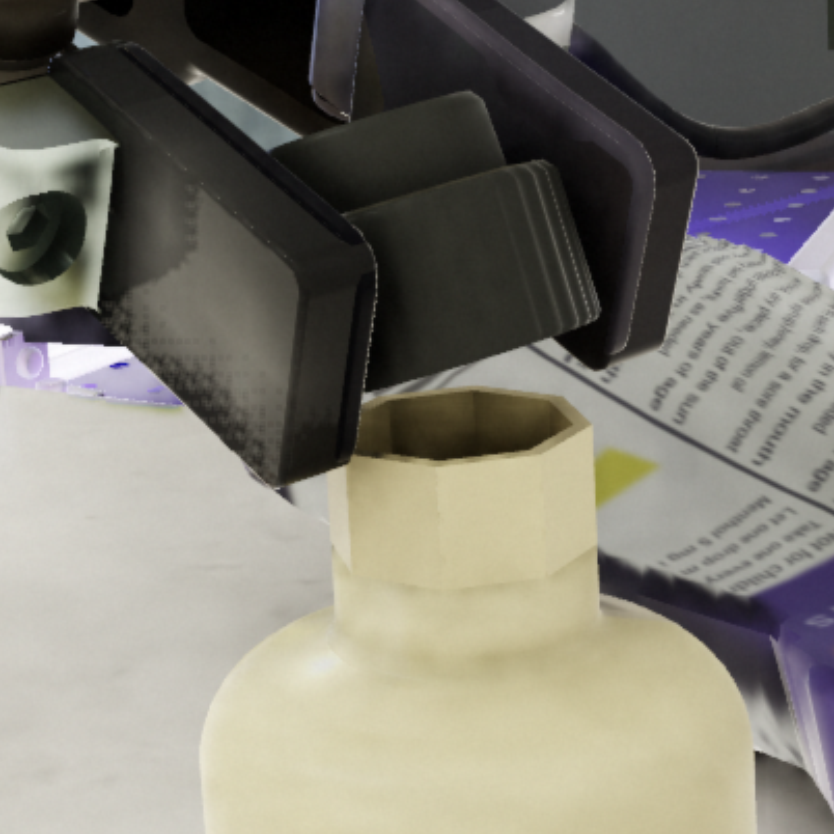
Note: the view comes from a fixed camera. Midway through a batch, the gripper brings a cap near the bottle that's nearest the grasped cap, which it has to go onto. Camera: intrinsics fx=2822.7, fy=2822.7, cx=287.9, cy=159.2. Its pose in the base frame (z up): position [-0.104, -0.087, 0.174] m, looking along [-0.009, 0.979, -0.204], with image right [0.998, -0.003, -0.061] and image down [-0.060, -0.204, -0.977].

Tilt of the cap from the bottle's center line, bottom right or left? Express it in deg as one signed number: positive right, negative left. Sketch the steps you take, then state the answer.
Bottom at (441, 363)
20 mm back along its center line: (370, 128)
If it were straight, that would be at (428, 122)
The difference has a component of 58.9 px left
At about 12.4 px/mm, that's 58.9 / 12.4 = 4.8 mm
Its tail end leans asin(4.8 / 20) = 14° that way, so its bottom points right
Final answer: 14

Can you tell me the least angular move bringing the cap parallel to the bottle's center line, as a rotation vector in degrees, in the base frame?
[14, 13, 0]

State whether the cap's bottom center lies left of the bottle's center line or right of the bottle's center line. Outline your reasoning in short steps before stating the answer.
Bottom at (441, 363), bottle at (456, 424)
Gap along the axis ≈ 5.6 mm
Pushed straight on, it lands at (444, 430)
Its miss has a component of 11.7 px left
Scale that way ≈ 12.22 px/mm
Offset = 11.7 / 12.22 = 1.0 mm
Final answer: Left

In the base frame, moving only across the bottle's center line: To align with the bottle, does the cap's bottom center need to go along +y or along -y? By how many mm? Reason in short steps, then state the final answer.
Move right ≈ 1.0 mm, along [1.00, -0.04, 0.00]
Move farther from the camera ≈ 1.5 mm, along [0.04, 1.00, 0.00]
y: 1.0 × -0.04 + 1.5 × 1.0 = 1.5 mm
Final answer: 1.5 mm +y

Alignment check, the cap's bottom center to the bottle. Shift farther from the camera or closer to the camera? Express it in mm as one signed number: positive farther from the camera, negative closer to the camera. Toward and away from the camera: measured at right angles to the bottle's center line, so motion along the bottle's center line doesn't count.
1.5

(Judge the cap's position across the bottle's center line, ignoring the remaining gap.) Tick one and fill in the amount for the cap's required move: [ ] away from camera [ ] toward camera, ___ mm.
Away from camera, 1.5 mm

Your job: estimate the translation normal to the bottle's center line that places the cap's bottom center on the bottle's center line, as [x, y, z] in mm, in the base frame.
[1.0, 1.4, 0.0]

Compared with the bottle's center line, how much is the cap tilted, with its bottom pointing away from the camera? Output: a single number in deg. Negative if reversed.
-13
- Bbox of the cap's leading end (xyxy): [281, 316, 603, 412]
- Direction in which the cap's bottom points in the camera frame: [0.29, 0.96, -0.04]
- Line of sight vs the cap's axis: 87°
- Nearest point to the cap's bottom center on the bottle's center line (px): (452, 358)
